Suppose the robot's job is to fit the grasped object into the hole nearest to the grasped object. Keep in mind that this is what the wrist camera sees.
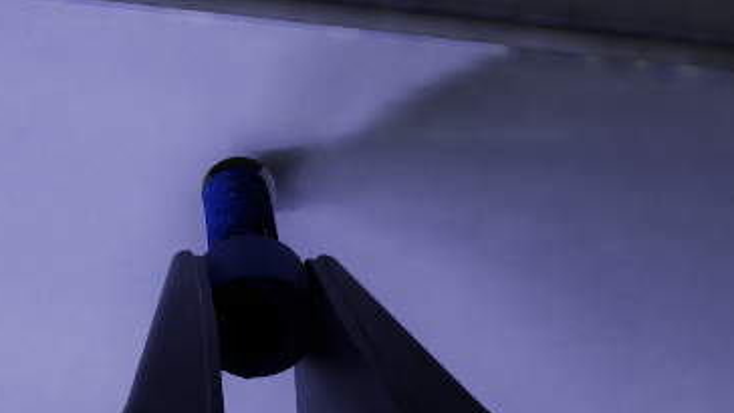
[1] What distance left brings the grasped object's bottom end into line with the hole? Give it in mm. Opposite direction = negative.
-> -0.4
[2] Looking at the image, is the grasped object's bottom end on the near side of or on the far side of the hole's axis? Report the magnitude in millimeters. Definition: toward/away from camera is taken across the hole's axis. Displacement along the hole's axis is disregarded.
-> 0.2 mm to the near side
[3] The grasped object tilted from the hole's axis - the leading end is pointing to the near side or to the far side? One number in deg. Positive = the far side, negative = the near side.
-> -7
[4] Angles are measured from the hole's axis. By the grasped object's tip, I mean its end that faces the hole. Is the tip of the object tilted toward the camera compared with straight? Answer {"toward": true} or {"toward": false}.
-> {"toward": true}
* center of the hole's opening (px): (238, 191)
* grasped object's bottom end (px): (235, 194)
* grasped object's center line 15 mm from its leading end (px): (243, 259)
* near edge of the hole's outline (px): (234, 157)
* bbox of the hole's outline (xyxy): [202, 158, 274, 224]
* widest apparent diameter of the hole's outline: 72 px
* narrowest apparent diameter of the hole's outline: 66 px
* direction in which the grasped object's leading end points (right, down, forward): [0.02, -0.44, 0.90]
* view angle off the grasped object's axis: 29°
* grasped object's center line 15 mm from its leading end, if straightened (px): (242, 244)
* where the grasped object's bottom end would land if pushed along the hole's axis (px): (235, 190)
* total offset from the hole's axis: 0.4 mm
